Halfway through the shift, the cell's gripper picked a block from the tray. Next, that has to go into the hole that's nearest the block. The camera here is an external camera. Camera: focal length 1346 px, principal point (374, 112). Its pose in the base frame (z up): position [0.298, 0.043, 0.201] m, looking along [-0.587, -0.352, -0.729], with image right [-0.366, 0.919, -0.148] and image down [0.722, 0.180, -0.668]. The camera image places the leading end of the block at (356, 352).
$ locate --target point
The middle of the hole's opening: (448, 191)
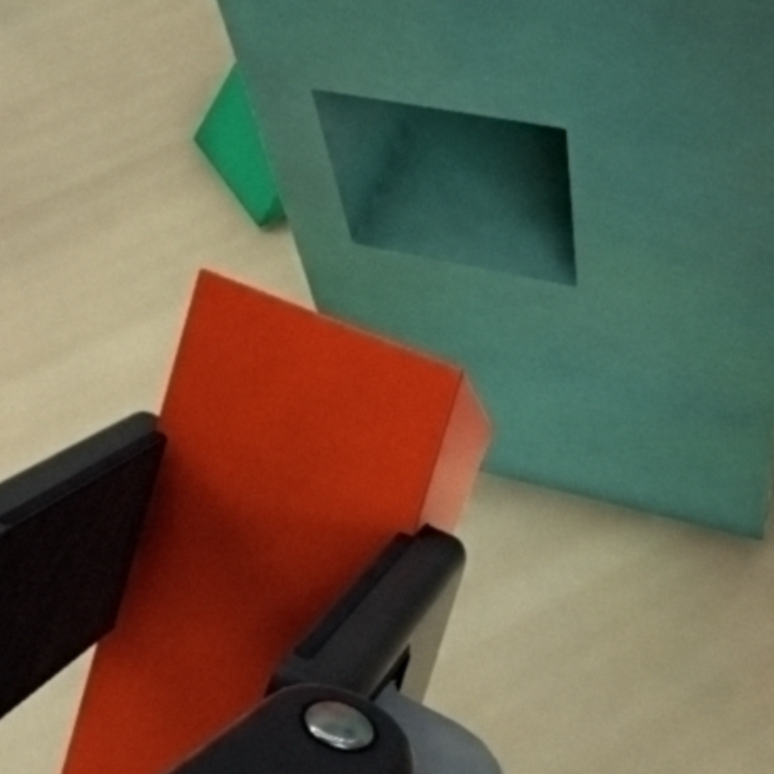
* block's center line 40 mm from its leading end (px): (194, 722)
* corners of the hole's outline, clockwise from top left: (310, 88), (566, 128), (577, 287), (352, 243)
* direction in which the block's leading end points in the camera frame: [0.40, -0.86, 0.31]

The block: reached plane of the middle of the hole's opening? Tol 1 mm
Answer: no
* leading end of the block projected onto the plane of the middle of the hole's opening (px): (429, 170)
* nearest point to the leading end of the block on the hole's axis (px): (378, 372)

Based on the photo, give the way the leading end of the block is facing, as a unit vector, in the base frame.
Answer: [-0.95, 0.10, 0.29]

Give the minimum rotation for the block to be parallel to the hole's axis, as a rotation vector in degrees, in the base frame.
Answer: [1, -17, 8]

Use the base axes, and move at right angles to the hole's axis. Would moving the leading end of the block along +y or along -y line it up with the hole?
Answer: +y

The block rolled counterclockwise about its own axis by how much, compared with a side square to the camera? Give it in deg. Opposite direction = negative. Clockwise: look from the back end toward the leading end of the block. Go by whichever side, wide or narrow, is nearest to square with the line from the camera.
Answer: +15.9

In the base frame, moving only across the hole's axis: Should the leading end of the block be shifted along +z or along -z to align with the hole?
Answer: -z

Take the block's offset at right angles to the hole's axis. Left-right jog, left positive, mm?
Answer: -3.1 mm

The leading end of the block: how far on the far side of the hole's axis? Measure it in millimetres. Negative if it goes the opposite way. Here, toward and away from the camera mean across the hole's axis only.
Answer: -2.5

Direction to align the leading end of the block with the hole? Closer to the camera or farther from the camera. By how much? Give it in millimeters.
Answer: farther, 2.5 mm

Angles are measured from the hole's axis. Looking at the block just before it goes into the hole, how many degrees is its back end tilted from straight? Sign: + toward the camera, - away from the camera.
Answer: -18.7°

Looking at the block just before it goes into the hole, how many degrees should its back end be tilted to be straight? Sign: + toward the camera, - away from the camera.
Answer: +18.7°

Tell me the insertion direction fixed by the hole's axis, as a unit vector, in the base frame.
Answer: [-1.00, -0.04, 0.00]

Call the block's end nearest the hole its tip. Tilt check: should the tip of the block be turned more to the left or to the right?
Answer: left

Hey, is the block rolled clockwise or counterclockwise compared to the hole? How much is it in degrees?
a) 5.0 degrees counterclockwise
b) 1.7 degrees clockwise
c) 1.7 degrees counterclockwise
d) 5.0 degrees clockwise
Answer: d
